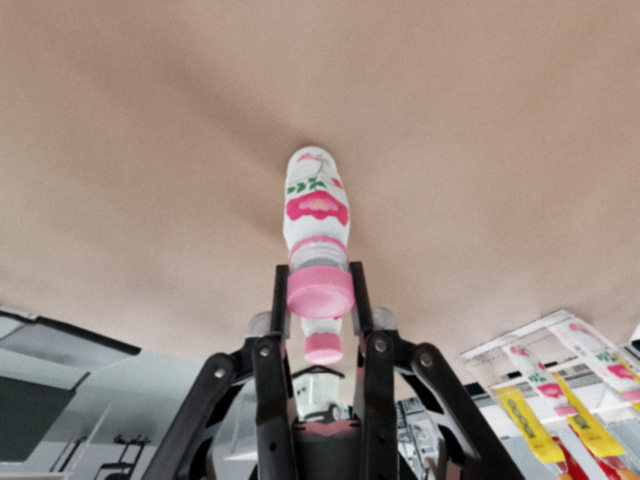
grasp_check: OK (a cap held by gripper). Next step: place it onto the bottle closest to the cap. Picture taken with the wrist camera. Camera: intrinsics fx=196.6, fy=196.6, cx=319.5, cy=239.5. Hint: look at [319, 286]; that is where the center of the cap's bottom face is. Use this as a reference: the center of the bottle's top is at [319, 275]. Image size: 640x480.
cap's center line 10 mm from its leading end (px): [320, 301]
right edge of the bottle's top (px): [347, 273]
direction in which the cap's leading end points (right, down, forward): [-0.04, -0.70, 0.71]
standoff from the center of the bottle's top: 8.9 mm
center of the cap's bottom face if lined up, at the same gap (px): [320, 286]
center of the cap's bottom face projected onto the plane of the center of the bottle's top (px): [319, 275]
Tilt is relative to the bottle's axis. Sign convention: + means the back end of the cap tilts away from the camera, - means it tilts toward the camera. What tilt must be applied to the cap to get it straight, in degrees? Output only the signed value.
-6
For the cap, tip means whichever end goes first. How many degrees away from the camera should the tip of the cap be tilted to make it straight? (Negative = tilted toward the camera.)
6°
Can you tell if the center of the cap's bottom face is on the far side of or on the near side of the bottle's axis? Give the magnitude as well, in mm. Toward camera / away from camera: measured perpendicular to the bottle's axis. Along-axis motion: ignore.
near side, 0.4 mm
